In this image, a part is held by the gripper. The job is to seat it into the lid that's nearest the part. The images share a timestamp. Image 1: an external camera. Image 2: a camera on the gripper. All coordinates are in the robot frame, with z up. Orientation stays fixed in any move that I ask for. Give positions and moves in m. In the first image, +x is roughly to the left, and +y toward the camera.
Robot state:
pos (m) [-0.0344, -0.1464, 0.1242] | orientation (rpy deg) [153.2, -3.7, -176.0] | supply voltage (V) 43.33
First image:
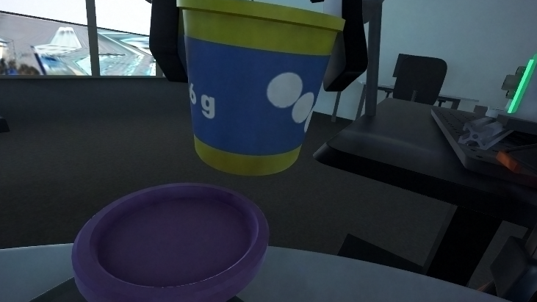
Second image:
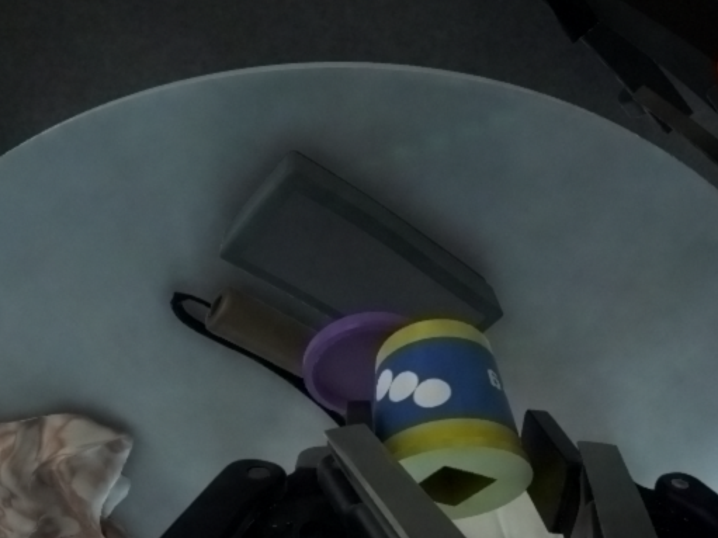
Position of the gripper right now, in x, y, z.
[-0.0344, -0.1464, 0.1242]
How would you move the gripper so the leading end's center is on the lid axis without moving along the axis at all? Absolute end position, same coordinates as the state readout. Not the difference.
[-0.0185, -0.1210, 0.1242]
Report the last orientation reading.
[153.2, -3.7, -176.0]
